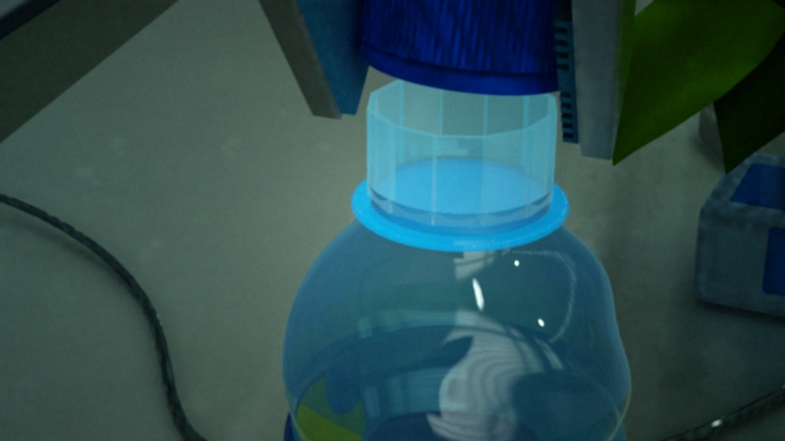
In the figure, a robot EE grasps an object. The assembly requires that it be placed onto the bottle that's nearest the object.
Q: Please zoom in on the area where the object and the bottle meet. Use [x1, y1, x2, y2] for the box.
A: [230, 0, 630, 400]
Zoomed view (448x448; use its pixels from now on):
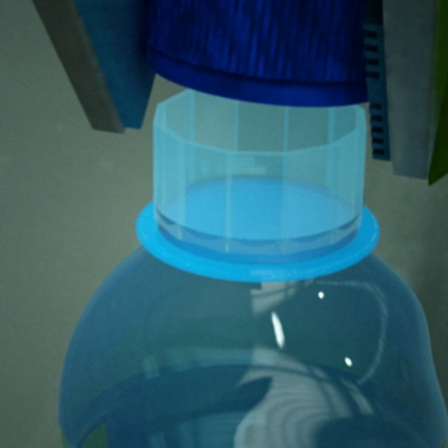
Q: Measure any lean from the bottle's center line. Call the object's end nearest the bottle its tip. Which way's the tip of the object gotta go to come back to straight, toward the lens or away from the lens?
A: Away
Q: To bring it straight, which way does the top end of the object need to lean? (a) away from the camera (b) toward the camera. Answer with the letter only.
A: b
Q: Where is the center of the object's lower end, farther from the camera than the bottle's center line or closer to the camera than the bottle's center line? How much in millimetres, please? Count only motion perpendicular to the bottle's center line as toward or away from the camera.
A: 4.9 mm farther
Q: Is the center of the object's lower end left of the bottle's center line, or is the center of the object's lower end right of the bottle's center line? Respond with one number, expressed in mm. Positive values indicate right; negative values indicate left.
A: 1.0
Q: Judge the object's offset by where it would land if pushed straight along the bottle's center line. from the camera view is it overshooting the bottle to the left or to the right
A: to the right
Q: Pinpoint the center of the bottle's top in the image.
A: (259, 116)
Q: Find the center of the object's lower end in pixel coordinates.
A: (266, 74)
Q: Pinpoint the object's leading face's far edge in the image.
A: (266, 47)
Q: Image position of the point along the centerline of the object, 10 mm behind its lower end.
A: (273, 16)
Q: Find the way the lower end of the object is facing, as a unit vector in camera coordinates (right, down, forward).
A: [-0.10, 0.93, 0.34]
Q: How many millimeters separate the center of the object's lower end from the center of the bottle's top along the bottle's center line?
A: 5.5 mm
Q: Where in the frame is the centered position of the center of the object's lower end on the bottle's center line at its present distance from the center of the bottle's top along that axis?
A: (260, 84)
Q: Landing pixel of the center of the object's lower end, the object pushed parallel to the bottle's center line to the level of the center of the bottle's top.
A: (265, 106)
